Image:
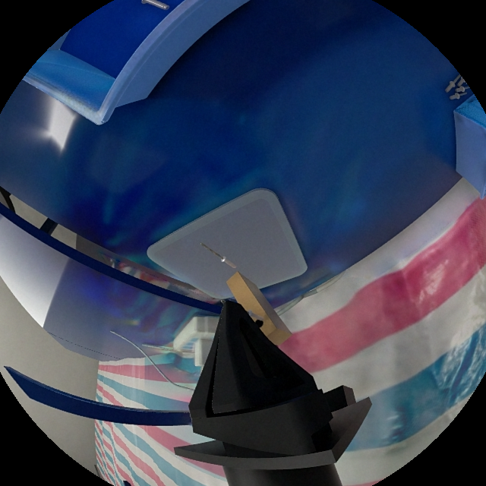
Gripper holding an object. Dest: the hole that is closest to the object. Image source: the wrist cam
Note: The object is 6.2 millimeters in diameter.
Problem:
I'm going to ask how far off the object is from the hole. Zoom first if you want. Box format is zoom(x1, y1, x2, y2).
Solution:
zoom(220, 270, 320, 370)
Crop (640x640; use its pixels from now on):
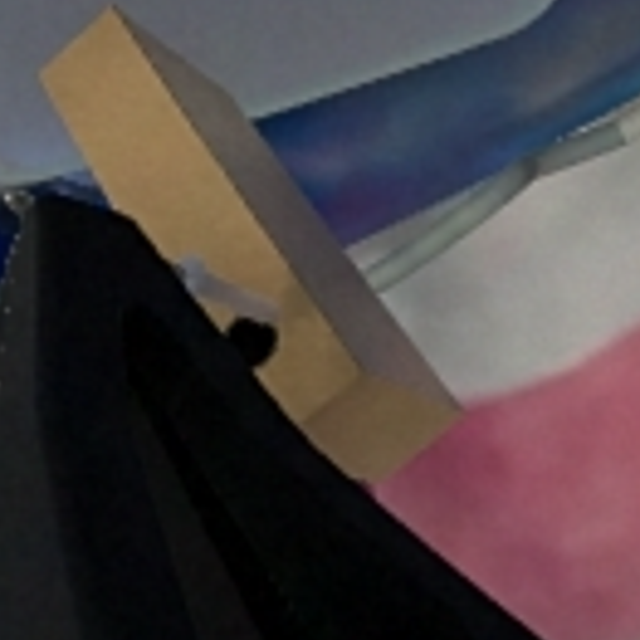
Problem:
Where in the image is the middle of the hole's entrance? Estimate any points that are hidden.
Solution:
[249, 341]
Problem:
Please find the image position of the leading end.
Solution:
[276, 316]
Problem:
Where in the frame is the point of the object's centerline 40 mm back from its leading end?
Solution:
[50, 216]
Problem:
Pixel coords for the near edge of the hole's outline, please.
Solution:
[270, 350]
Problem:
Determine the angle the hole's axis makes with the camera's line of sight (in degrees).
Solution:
32°
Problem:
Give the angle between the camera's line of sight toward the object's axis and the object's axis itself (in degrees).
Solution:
43°
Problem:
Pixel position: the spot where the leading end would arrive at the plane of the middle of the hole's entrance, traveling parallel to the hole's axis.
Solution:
[283, 319]
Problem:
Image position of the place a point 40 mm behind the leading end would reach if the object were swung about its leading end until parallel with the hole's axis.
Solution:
[99, 230]
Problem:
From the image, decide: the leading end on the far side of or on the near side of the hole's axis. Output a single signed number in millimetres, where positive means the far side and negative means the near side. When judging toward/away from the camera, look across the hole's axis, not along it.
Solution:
-3
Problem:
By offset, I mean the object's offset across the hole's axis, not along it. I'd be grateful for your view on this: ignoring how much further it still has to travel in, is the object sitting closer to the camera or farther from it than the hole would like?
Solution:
closer
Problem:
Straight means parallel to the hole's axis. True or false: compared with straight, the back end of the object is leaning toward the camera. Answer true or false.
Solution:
false
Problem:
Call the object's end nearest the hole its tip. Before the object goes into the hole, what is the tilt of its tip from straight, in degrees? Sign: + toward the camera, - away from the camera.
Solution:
+12°
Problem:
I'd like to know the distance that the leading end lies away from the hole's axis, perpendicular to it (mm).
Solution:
6 mm
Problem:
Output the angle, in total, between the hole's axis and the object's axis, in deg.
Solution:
12°
